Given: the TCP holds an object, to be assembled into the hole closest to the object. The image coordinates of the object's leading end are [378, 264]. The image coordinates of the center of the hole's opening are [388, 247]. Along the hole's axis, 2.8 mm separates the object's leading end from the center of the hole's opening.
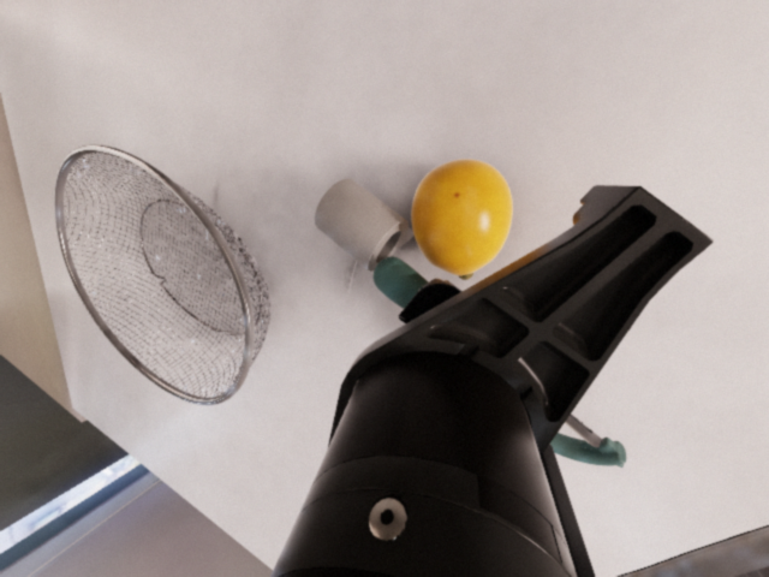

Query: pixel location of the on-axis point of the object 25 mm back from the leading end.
[407, 289]
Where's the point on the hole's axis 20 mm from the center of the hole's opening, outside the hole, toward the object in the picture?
[412, 266]
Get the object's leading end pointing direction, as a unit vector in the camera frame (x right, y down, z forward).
[-0.74, -0.63, 0.23]
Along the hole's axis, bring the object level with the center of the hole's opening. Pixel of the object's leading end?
[375, 262]
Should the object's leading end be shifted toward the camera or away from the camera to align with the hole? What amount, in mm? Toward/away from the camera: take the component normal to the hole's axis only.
Can't tell exactly from this view: somewhere between 1.0 mm away and 13.0 mm away. I'd look again from closer, or from another side.
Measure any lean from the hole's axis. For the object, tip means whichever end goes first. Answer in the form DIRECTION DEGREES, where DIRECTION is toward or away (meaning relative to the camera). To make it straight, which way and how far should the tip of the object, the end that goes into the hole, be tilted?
toward 1.6
